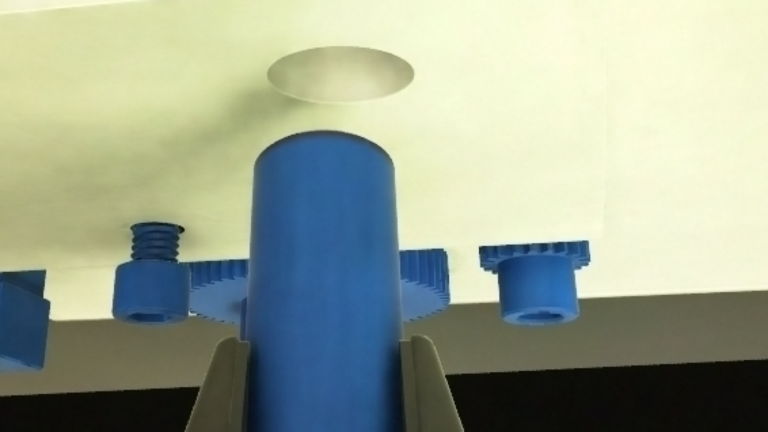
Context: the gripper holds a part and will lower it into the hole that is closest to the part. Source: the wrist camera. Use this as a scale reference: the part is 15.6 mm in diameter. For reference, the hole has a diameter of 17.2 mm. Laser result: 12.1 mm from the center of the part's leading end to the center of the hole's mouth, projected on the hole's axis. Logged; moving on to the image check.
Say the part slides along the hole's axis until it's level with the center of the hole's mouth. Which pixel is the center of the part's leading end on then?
(323, 67)

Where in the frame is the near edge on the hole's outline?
(340, 47)

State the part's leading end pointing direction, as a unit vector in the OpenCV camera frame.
[0.00, -0.71, 0.71]

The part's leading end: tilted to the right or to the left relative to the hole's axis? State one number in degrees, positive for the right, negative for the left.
0

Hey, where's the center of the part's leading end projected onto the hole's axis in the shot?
(341, 176)

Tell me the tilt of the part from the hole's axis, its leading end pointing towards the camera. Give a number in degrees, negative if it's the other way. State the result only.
-16

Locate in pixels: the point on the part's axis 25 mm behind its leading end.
(324, 390)

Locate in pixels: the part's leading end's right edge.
(394, 168)

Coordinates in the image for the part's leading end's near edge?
(323, 126)

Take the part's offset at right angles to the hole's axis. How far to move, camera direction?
3.0 mm away from the camera.

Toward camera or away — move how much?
3.0 mm away from the camera.

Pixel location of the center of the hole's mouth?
(340, 77)

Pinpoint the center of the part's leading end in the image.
(324, 168)
